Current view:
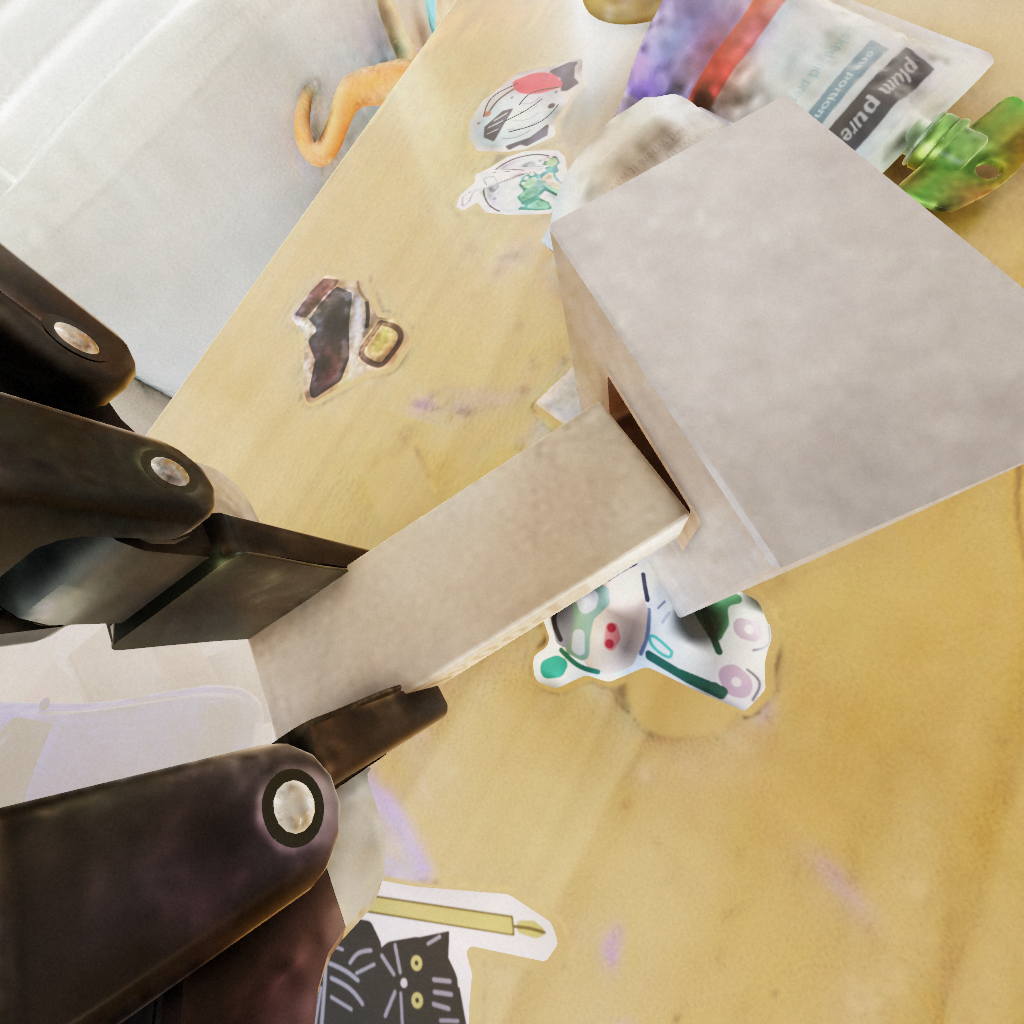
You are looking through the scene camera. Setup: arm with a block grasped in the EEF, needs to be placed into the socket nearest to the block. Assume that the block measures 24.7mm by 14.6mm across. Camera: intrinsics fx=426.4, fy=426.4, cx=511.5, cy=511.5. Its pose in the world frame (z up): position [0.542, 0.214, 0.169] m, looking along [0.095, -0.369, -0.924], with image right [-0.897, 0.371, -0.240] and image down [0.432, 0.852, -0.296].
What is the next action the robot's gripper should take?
Swing the block's back end 7 degrees up in the image, pivoting on its leading end. Move the block 1 mm up in the image and 2 mm away from the camera. Then guide it straight in.
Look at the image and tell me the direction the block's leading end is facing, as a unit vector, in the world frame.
[-0.99, -0.13, 0.01]
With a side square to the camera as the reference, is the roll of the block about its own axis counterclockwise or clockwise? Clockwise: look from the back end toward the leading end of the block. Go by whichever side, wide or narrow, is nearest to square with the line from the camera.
counterclockwise
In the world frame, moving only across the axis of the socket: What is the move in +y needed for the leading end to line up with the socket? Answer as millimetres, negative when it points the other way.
-2
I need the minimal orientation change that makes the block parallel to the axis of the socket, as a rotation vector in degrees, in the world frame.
[0, -1, -7]
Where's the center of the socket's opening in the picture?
(643, 459)
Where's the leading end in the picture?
(640, 469)
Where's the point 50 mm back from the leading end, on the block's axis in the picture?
(406, 619)
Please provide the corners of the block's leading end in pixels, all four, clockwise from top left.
(599, 398), (692, 514), (680, 536), (603, 436)
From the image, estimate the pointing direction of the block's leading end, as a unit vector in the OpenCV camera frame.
[0.84, -0.54, -0.06]
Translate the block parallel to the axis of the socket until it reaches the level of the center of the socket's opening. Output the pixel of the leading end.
(649, 465)
